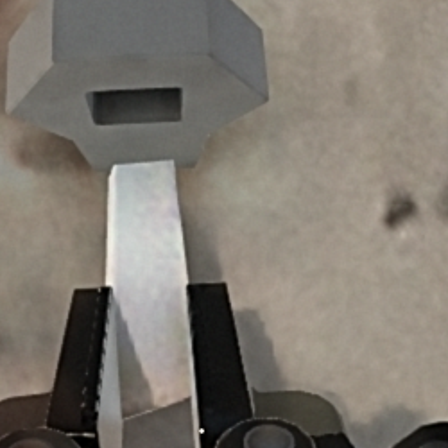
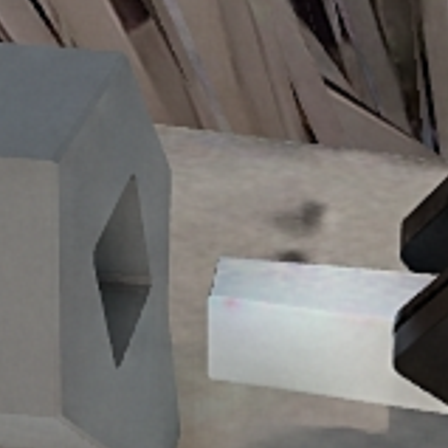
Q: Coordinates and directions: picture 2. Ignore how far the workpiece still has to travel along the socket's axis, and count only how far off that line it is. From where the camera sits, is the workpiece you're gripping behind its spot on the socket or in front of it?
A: Behind
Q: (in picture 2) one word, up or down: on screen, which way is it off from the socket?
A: down
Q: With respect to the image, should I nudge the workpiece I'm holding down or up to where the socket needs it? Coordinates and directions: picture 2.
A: up
